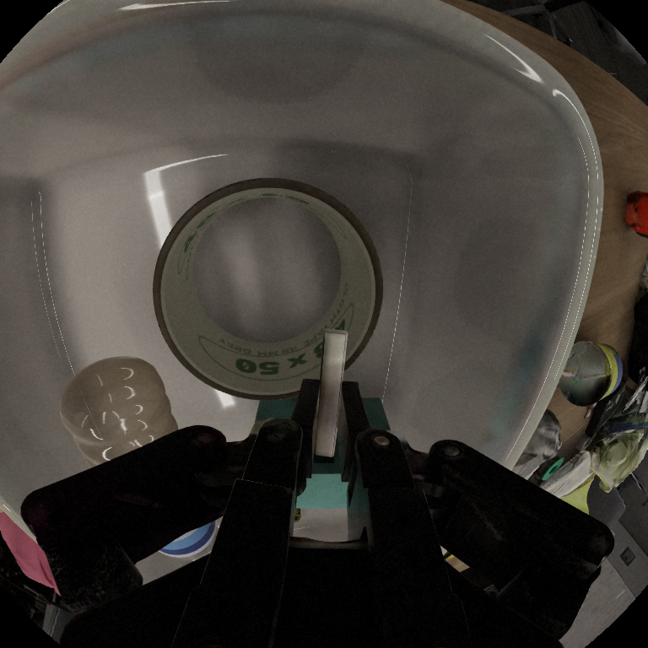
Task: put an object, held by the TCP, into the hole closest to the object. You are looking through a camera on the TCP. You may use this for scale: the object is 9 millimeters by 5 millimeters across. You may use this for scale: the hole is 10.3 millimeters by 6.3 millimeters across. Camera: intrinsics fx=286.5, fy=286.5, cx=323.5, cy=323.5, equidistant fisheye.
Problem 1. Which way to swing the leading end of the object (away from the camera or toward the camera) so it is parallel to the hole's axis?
away
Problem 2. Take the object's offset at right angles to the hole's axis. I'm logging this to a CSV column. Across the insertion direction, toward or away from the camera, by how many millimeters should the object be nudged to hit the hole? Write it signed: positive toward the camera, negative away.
-1.6
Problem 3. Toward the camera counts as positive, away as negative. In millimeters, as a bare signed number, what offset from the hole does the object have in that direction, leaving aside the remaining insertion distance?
1.6
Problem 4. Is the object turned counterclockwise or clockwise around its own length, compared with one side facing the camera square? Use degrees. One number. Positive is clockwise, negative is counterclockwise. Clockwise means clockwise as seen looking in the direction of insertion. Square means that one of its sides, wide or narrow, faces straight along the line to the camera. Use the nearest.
4
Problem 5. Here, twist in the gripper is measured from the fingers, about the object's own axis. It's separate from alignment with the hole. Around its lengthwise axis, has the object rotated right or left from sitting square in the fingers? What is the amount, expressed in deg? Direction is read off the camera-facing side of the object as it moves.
left, 6°
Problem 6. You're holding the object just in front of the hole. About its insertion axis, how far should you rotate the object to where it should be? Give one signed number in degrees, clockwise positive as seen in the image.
-11°
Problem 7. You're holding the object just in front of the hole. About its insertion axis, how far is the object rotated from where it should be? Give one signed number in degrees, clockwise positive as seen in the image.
+11°
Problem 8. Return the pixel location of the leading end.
(324, 453)
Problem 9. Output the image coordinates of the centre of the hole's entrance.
(324, 458)
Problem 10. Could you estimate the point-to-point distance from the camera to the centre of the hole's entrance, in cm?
14.2 cm
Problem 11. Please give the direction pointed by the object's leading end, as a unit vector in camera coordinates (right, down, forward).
[-0.07, 0.96, 0.26]
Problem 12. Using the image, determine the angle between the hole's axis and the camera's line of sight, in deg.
40°
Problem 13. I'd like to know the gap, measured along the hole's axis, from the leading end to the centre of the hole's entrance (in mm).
5.5 mm
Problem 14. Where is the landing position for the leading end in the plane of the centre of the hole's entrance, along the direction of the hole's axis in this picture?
(323, 460)
